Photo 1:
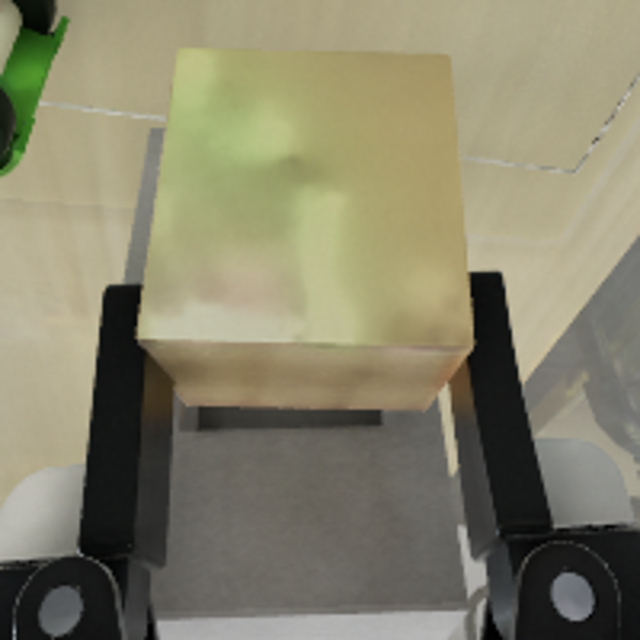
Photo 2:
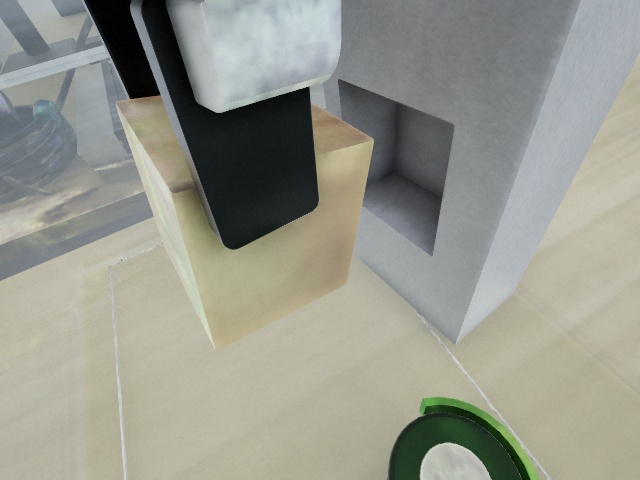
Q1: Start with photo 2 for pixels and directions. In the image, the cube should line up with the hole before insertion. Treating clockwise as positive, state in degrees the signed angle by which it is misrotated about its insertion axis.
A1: +3°
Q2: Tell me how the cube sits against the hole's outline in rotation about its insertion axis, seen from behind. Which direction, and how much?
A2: Clockwise, 3 degrees
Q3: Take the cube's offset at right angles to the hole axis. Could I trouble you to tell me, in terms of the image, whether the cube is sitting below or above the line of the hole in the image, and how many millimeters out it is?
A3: Above, 8.3 mm
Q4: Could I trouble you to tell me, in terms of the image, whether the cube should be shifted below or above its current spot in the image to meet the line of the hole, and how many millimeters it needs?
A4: Below, 8.3 mm
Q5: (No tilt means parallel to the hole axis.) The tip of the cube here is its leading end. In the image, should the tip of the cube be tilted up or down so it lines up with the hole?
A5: up
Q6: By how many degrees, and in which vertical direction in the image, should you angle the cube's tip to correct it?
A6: 9° up
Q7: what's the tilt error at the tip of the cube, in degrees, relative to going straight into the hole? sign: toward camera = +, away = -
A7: -9°
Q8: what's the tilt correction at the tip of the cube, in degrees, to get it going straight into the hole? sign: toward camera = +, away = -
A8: +9°
